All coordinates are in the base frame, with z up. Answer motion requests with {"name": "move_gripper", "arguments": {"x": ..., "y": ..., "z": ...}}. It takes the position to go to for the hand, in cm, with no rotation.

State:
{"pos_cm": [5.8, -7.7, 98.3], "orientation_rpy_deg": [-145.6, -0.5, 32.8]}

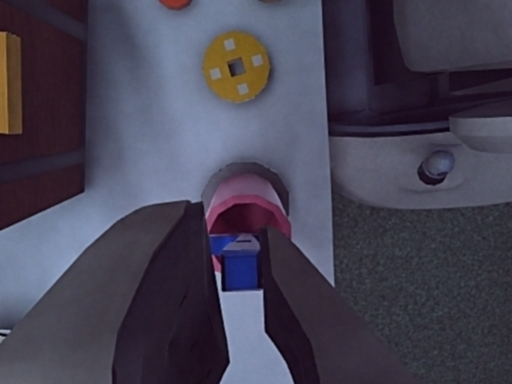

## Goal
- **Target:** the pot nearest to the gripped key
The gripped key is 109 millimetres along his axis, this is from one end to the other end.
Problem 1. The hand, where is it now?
[5.8, -7.7, 98.3]

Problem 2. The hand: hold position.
{"name": "move_gripper", "arguments": {"x": 5.8, "y": -7.7, "z": 98.3}}
